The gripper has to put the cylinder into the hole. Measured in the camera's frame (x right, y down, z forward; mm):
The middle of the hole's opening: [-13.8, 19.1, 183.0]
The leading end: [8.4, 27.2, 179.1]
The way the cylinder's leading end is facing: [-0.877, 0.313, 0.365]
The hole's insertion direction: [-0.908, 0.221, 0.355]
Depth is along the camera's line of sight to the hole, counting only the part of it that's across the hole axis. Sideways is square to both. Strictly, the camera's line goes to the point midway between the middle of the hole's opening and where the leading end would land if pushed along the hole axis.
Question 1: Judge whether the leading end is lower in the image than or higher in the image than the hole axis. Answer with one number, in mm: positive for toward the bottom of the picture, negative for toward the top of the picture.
13
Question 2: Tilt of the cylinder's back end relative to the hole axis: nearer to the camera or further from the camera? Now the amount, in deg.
nearer, 1 deg
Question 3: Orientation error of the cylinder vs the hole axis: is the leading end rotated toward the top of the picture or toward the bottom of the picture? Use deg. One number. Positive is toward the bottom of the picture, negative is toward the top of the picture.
5
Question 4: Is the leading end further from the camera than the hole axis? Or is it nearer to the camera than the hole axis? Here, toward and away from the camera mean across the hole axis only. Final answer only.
further
